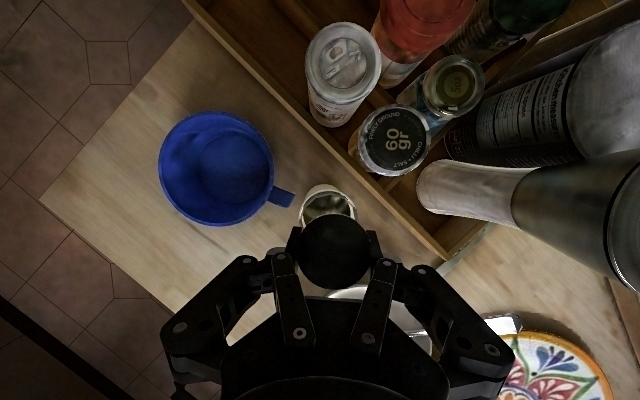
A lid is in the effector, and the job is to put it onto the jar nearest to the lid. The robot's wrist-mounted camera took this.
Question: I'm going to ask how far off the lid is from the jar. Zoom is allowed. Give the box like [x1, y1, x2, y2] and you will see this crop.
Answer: [240, 130, 430, 320]
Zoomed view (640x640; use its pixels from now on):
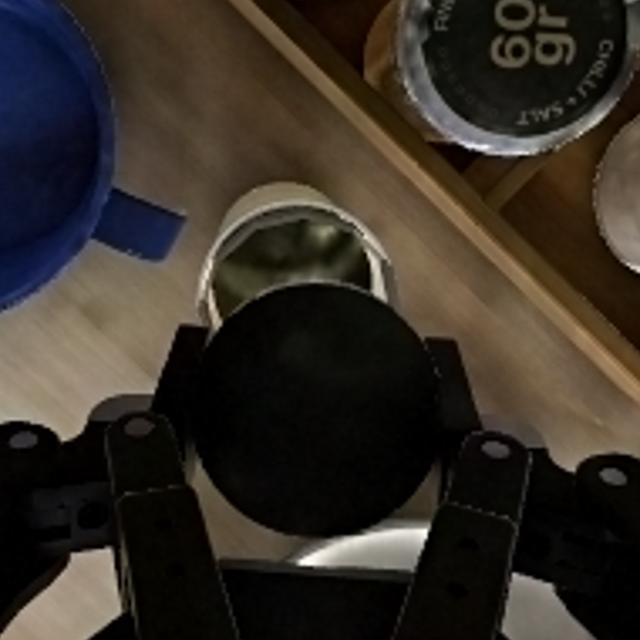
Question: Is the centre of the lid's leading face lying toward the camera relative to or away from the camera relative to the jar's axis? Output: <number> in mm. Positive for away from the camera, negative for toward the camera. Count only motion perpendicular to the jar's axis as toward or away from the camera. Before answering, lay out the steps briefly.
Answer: Leading end at [314, 397], jar at [300, 314]
Gap along the axis ≈ 6.8 mm
Pushed straight on, it lands at [312, 387]
Its miss has a component of 74.0 px away from the camera
Scale that way ≈ 4.37 px/mm
Offset = 74.0 / 4.37 = 16.9 mm
Answer: 16.9
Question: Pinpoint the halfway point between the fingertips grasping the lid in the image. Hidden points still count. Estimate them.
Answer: [315, 364]
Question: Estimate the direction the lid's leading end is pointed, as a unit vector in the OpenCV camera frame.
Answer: [0.04, -0.01, 1.00]
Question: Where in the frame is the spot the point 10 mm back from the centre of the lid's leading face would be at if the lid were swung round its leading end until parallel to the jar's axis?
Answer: [318, 412]
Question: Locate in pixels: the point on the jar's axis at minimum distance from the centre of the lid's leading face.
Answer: [302, 321]
